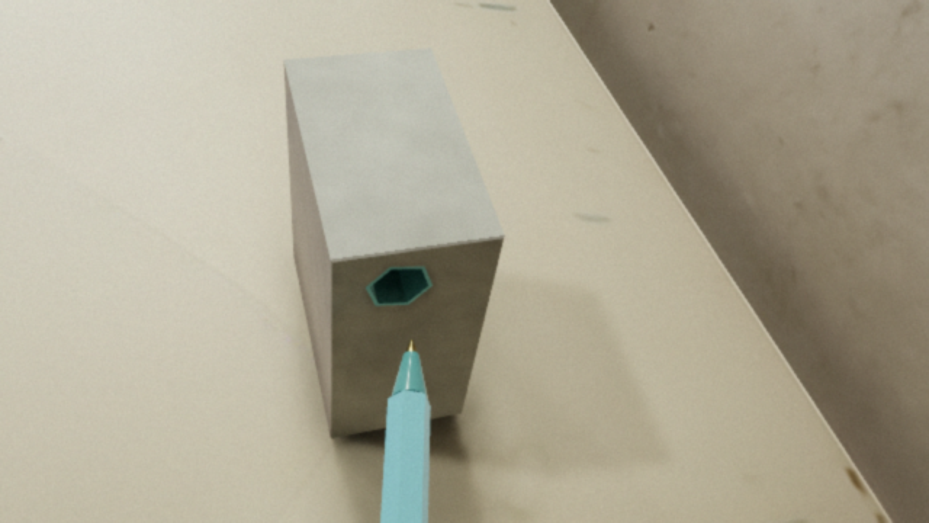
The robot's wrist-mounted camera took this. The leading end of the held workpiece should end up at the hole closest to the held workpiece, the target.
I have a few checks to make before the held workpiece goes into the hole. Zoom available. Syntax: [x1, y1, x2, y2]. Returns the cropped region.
[270, 243, 550, 523]
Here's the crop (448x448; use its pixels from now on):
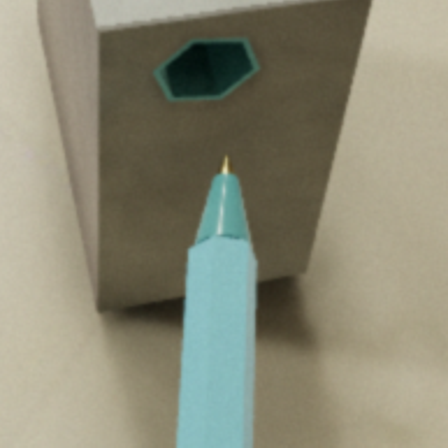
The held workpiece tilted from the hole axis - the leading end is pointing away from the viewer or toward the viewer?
Away
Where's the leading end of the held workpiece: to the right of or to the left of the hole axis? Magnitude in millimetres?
Left, 0.6 mm
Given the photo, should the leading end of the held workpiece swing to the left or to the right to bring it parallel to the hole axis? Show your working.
Leading end at (226, 156)
30 mm back along its center line: (217, 383)
If it were straight, that would be at (291, 385)
The difference has a component of 70.1 px to the left
At about 9.41 px/mm, that's 70.1 / 9.41 = 7.4 mm
Its back end leans asin(7.4 / 30) = 14° that way, so its leading end points to the right
Answer: Left
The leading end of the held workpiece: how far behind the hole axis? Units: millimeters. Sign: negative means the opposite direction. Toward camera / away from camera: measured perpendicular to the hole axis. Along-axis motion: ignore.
-5.0
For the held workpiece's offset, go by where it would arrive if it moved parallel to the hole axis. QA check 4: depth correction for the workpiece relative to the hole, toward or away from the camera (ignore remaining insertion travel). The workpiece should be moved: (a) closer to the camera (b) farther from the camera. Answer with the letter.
b
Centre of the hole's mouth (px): (207, 70)
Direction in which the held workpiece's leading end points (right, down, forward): [-0.01, -0.74, 0.68]
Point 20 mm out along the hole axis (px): (244, 199)
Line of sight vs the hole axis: 55°
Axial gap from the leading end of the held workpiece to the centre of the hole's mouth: 16.5 mm
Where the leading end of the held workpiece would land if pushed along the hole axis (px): (196, 49)
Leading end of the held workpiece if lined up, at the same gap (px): (237, 175)
